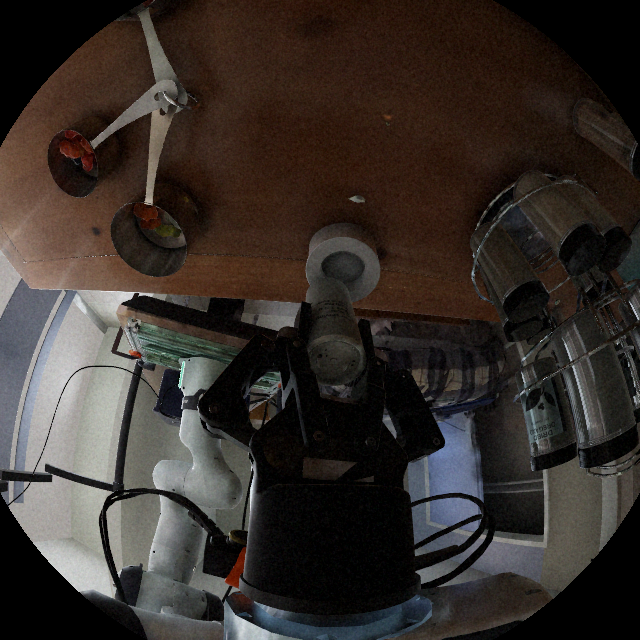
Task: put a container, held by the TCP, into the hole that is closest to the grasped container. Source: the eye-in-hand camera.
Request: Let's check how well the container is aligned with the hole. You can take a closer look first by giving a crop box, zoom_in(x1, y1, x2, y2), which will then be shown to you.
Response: zoom_in(230, 220, 460, 450)
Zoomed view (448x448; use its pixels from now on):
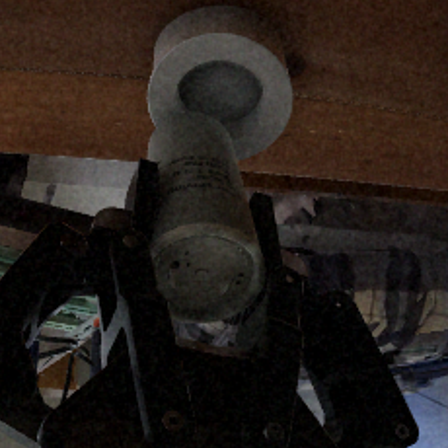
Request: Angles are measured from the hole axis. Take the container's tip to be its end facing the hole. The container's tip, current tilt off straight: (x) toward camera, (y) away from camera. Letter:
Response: y
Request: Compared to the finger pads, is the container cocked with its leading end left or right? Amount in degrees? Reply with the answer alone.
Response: 1° right
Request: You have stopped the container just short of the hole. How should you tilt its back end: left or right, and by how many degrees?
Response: Left, 6°
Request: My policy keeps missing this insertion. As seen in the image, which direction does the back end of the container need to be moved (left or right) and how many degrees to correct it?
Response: Left, 6 degrees
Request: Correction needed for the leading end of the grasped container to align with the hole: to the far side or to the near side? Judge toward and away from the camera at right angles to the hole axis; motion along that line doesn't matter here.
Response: near side
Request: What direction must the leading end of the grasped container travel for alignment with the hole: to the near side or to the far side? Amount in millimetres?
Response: 24.5 mm to the near side
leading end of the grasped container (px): (190, 149)
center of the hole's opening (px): (220, 102)
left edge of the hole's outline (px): (174, 99)
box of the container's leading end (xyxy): [148, 110, 231, 185]
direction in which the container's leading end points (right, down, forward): [-0.02, -0.52, 0.85]
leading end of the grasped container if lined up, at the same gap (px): (219, 107)
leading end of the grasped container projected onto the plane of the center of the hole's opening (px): (190, 144)
